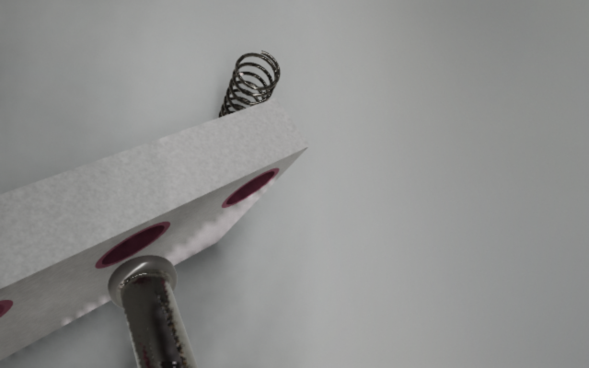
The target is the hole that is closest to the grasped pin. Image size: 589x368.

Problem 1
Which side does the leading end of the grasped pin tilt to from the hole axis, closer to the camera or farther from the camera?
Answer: farther
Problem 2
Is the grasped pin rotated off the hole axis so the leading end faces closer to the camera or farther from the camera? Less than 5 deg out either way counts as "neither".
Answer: farther
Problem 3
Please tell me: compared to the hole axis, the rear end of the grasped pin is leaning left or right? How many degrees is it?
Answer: left, 10 deg
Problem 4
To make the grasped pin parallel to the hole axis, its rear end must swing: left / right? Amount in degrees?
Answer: right, 10 deg
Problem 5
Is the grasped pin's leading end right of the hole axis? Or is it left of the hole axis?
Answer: left
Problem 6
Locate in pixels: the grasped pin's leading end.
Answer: (142, 278)
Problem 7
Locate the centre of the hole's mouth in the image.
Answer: (133, 245)
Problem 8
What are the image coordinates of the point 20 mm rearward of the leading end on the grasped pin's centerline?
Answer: (160, 341)
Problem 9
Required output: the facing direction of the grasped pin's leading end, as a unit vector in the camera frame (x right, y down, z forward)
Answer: [-0.41, -0.58, 0.70]
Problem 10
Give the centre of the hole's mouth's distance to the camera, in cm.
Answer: 14.0 cm
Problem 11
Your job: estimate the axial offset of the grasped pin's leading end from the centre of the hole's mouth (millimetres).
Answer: 8.0 mm
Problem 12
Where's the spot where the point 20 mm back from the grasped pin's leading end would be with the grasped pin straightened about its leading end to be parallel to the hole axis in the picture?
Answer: (184, 347)
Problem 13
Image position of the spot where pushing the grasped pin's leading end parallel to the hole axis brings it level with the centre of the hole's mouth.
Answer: (125, 251)
